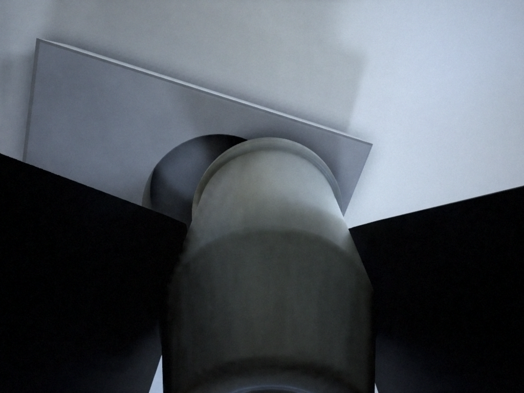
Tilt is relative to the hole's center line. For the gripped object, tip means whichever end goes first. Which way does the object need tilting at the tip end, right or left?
Left

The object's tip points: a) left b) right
b

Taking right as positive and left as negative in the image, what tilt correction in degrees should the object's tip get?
-9°

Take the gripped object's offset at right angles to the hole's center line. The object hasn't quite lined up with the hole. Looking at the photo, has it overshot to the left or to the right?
It has overshot to the right.
